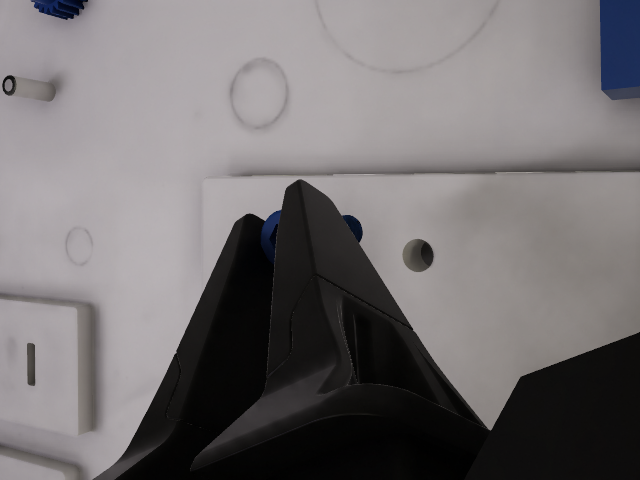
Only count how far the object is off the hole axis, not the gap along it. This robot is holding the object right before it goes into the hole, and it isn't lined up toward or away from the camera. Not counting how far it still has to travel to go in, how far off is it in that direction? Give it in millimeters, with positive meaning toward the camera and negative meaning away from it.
-5.9 mm

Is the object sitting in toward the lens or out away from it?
out

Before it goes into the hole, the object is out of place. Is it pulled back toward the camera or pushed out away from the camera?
Pushed out

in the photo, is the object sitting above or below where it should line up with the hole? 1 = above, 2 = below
1

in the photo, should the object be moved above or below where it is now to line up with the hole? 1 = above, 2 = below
2
